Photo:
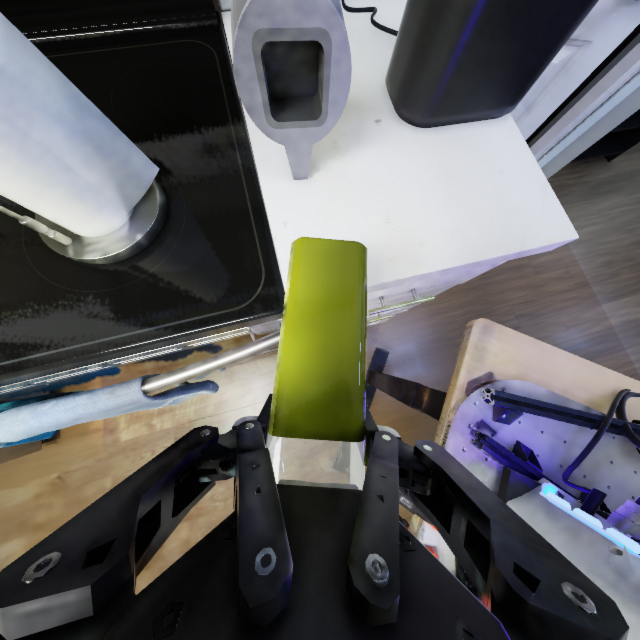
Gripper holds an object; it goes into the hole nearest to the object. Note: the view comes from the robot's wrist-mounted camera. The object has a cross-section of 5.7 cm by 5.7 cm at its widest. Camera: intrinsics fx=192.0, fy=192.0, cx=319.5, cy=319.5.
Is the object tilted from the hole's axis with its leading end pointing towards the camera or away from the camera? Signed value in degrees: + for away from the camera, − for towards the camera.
3.8
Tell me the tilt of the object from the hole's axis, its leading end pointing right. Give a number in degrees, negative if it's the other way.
10.8
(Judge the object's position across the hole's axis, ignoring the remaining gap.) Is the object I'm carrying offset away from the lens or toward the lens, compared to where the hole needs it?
It's offset toward the lens.
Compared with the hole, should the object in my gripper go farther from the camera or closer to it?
It should go farther from the camera.
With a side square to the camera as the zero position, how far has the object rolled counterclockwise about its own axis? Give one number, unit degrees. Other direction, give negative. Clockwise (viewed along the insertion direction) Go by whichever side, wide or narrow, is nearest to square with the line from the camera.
-2.1
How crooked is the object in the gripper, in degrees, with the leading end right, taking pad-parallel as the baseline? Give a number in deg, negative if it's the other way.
-0.2
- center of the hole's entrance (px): (294, 86)
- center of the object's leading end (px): (327, 258)
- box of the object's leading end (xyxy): [292, 234, 368, 275]
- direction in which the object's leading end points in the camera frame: [0.07, -0.97, 0.24]
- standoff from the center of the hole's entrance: 204 mm
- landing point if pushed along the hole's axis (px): (302, 80)
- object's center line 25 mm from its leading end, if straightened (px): (331, 286)
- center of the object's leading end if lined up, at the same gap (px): (317, 262)
